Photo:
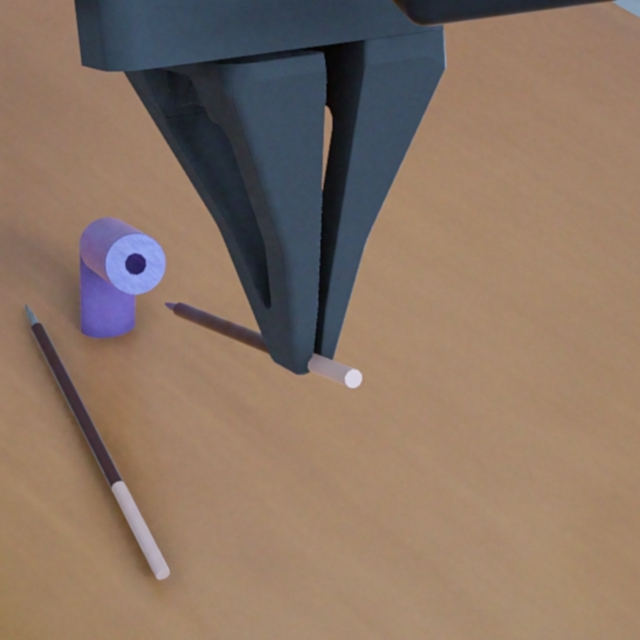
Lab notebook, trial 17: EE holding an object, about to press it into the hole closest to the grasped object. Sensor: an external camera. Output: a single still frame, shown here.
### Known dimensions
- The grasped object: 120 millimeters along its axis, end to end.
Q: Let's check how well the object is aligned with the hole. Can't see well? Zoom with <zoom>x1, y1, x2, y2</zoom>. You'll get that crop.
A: <zoom>80, 220, 210, 350</zoom>
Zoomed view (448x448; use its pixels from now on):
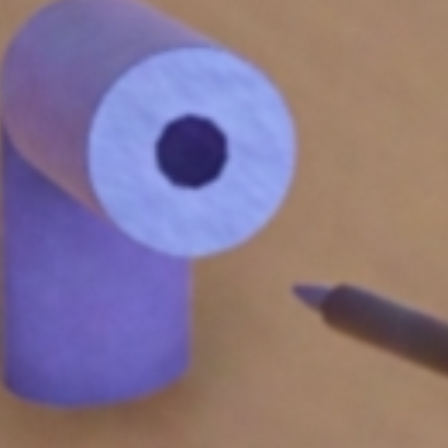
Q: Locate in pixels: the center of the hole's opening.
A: (191, 151)
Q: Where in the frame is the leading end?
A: (293, 288)
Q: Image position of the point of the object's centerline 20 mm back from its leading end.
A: (380, 323)
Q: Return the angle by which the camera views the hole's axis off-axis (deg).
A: 14
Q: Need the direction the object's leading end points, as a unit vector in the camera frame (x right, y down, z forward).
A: [-0.41, -0.14, 0.90]
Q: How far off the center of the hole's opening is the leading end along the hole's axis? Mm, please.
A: Hard to tell from nearly end-on: about 0 to 25 mm. A look from the side would settle it.
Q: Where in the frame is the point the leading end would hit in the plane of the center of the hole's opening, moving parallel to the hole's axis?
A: (247, 255)
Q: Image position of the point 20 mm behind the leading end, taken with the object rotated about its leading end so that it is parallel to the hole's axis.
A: (350, 328)
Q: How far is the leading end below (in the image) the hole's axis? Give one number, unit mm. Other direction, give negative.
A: 9
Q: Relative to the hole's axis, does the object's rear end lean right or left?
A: right
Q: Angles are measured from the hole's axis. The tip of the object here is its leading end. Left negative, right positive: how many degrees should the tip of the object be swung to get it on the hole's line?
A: 7°
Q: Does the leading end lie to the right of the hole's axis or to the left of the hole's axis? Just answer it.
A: right
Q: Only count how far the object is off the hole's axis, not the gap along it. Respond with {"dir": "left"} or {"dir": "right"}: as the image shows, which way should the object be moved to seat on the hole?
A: {"dir": "left"}
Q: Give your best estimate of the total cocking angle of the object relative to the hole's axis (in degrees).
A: 7
